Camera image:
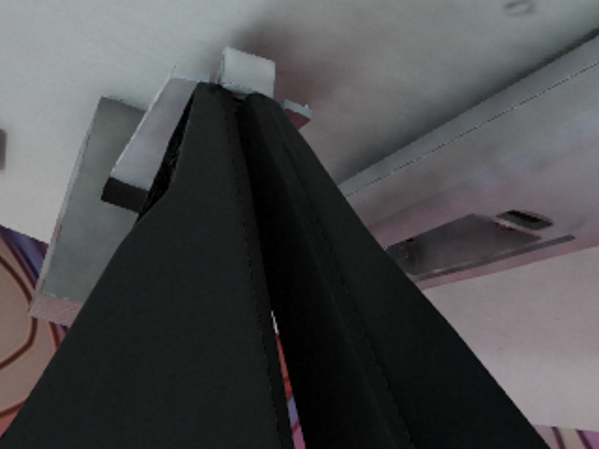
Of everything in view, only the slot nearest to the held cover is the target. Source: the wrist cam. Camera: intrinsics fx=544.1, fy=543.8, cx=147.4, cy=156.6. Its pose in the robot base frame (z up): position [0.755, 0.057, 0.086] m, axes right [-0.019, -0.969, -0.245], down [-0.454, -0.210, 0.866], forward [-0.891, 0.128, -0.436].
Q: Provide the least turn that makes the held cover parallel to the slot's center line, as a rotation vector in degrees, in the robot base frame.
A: [1, 4, -1]
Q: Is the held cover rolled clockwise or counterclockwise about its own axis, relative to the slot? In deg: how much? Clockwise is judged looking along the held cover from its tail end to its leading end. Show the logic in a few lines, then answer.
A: Across its leading end, its midline runs from (121, 179) to (186, 196)
Matched to the slot, that would run from (121, 177) to (186, 198)
So it's rolled about 3° counterclockwise
Final answer: counterclockwise, 3 degrees
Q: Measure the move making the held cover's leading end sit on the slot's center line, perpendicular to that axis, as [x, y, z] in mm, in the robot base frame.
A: [-0.8, -2.6, 0.3]
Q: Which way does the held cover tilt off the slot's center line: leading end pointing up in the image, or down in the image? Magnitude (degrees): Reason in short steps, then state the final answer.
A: Leading end at (154, 188)
50 mm back along its center line: (220, 117)
If it were straight, that would be at (228, 101)
The difference has a component of 16.5 px down in the image
At about 4.81 px/mm, that's 16.5 / 4.81 = 3.4 mm
Its tail end leans asin(3.4 / 50) = 4° that way, so its leading end points up in the image
Final answer: up, 4 degrees
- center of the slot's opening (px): (152, 203)
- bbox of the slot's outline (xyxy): [99, 175, 203, 232]
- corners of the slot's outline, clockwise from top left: (107, 175), (203, 206), (198, 232), (99, 201)
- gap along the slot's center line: 10.7 mm
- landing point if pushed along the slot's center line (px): (144, 200)
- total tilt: 4 degrees
